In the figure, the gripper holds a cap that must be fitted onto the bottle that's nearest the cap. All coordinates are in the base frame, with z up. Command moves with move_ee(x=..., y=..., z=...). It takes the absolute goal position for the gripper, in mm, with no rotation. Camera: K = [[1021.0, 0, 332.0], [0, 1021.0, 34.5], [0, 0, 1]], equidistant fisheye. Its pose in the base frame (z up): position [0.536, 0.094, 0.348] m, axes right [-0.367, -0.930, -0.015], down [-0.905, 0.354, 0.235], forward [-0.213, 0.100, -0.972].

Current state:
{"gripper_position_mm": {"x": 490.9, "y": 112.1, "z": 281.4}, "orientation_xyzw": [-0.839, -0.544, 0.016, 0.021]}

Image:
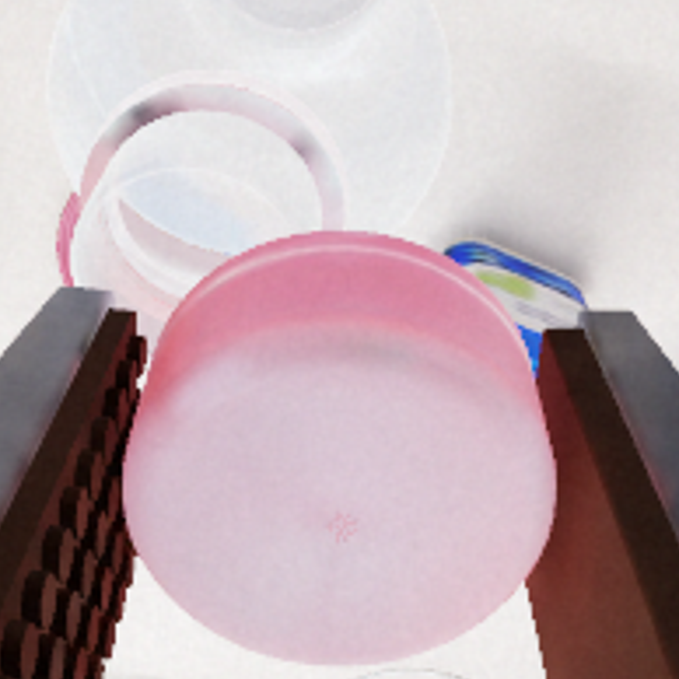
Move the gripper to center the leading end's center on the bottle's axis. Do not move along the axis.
move_ee(x=496.7, y=126.6, z=281.4)
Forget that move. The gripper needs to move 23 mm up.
move_ee(x=490.9, y=112.1, z=304.4)
